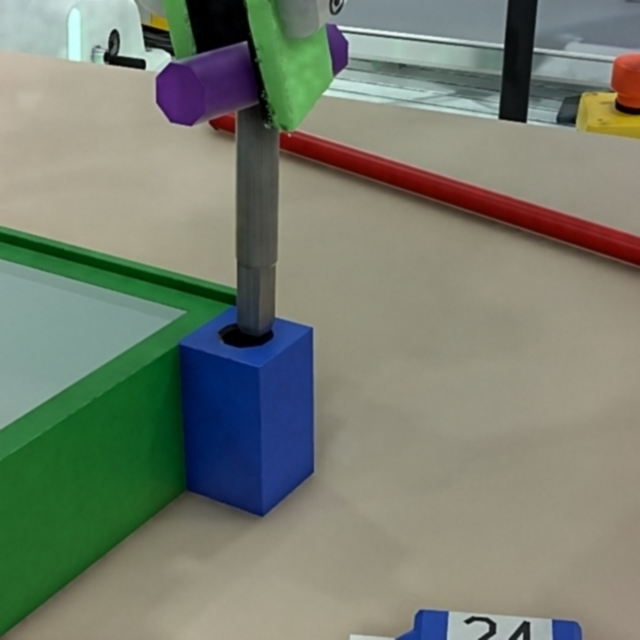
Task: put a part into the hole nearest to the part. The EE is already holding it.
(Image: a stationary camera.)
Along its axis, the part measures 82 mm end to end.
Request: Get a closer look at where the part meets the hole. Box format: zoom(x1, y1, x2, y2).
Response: zoom(180, 220, 340, 380)
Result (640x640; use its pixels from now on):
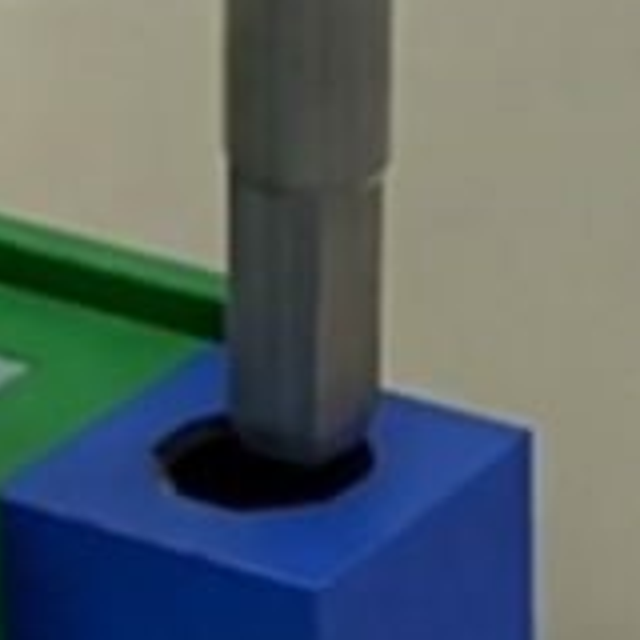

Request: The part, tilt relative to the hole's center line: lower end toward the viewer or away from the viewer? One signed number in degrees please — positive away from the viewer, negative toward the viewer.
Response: -3.9

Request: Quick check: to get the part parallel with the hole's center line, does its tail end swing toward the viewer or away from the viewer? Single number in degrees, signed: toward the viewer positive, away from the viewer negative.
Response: 3.9

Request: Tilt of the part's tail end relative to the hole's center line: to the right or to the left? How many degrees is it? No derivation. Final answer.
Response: 1.9° right

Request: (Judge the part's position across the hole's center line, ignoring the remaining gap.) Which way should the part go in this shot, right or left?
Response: It should go left.

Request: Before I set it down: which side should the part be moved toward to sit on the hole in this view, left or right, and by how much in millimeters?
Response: Left, 2.9 millimeters

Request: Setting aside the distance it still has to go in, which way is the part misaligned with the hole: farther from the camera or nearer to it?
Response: Nearer

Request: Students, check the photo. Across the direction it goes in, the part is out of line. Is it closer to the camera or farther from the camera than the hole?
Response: Closer
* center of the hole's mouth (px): (262, 458)
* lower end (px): (302, 447)
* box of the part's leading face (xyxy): [233, 420, 371, 474]
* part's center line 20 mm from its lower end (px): (305, 179)
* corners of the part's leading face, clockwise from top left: (233, 451), (289, 420), (371, 442), (316, 474)
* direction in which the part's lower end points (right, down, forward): [-0.03, 0.92, 0.38]
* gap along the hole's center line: 1.5 mm
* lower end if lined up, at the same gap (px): (261, 439)
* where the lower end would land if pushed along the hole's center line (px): (303, 466)
